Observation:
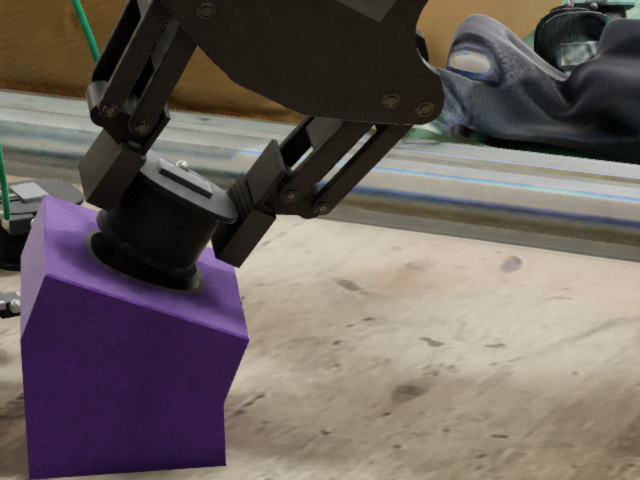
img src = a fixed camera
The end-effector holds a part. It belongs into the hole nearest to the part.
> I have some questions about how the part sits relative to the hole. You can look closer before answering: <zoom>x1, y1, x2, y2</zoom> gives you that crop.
<zoom>0, 60, 350, 410</zoom>
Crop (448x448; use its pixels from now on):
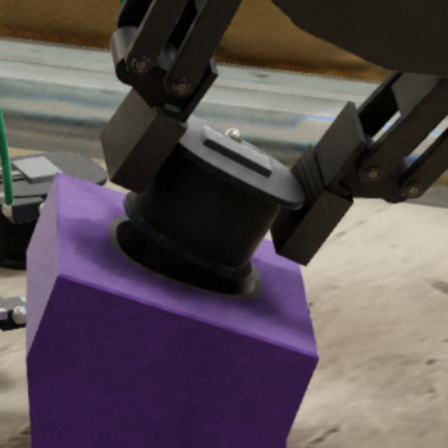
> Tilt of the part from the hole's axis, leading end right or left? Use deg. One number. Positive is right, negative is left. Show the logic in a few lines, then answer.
Leading end at (185, 238)
50 mm back along its center line: (298, 43)
If it were straight, that would be at (265, 31)
The difference has a component of 35.3 px right
At about 4.68 px/mm, that's 35.3 / 4.68 = 7.5 mm
Its tail end leans asin(7.5 / 50) = 9° that way, so its leading end points left
=> -9
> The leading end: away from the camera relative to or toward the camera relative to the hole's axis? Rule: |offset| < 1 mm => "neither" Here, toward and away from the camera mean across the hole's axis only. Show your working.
Leading end at (185, 238), hole at (185, 256)
Gap along the axis ≈ 5.5 mm
Pushed straight in, it lands at (176, 260)
Its miss has a component of 6.7 px toward the camera
Scale that way ≈ 1.53 px/mm
Offset = 6.7 / 1.53 = 4.4 mm
=> Toward
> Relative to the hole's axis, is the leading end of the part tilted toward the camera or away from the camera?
Toward
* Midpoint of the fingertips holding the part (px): (207, 196)
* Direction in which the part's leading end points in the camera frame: [-0.50, 0.84, 0.22]
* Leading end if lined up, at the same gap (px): (194, 234)
